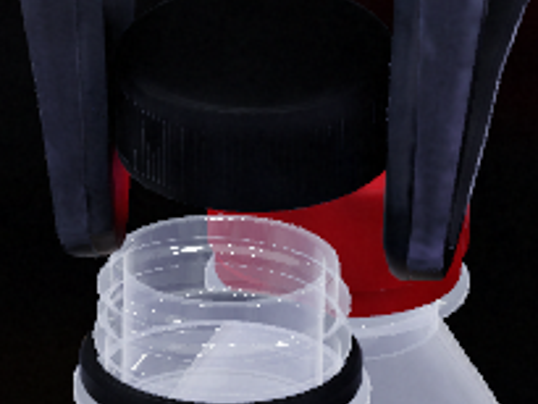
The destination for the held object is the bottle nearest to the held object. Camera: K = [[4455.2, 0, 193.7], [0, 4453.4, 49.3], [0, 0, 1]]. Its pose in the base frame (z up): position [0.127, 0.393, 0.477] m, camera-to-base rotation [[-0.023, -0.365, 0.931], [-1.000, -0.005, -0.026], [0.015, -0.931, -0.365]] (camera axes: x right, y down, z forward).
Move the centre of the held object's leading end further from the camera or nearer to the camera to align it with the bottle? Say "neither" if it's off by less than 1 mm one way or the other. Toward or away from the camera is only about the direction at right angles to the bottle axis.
further
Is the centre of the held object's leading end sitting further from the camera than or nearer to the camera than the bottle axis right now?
nearer
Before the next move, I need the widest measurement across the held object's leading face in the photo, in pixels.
285
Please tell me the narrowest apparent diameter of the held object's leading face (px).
144
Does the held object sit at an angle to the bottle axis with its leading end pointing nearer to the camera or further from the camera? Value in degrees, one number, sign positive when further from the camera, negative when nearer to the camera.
+8
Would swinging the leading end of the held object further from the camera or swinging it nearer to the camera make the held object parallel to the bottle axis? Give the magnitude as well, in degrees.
8 degrees nearer
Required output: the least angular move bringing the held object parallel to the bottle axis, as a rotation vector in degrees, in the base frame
[3, 8, 0]
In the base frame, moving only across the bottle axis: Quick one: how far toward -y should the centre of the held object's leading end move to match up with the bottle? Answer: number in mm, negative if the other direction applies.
-3
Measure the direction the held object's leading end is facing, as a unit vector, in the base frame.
[0.13, -0.04, -0.99]
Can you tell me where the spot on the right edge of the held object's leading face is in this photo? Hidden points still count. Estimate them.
[400, 138]
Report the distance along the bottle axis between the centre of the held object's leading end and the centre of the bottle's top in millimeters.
15 mm
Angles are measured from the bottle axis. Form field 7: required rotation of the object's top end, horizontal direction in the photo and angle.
Right, 2°
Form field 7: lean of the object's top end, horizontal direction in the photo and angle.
Left, 2°
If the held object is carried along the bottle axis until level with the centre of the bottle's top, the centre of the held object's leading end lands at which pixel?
[254, 271]
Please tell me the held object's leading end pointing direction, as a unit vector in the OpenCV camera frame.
[0.03, 0.87, 0.49]
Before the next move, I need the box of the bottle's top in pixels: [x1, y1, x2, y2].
[109, 212, 338, 306]
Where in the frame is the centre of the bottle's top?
[224, 258]
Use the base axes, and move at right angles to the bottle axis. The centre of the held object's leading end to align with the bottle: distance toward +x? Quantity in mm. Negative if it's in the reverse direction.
+3
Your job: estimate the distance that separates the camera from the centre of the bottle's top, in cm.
47.9 cm
